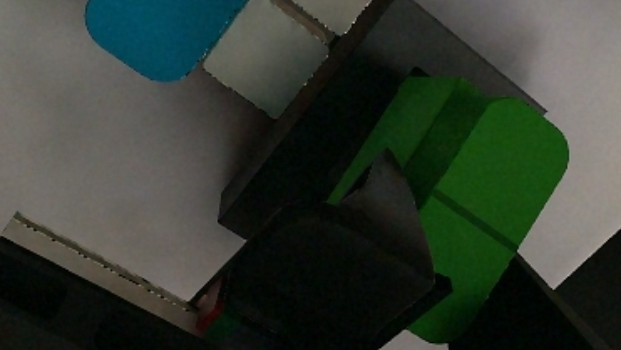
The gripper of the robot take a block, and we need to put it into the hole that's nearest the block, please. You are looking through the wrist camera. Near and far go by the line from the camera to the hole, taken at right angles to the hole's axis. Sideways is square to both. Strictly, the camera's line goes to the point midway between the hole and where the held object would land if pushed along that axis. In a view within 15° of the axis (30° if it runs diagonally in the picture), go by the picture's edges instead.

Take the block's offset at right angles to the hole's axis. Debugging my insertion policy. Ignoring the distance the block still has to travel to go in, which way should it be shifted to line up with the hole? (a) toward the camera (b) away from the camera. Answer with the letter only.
b
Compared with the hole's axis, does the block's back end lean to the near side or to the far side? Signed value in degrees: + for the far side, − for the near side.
-9
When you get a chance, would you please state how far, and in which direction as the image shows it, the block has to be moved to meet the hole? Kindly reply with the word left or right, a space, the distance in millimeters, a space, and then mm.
right 1 mm
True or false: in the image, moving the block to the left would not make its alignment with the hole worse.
False
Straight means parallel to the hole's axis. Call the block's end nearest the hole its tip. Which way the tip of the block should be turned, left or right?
It should be turned to the right.
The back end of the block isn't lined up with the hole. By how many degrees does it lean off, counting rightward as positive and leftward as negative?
+16°
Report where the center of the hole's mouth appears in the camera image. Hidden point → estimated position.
(390, 175)
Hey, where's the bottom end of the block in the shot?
(390, 186)
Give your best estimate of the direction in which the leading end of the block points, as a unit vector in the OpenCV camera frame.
[-0.34, -0.13, 0.93]
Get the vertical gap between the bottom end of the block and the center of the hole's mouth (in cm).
1.2 cm
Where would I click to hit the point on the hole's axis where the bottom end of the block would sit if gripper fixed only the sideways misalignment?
(396, 190)
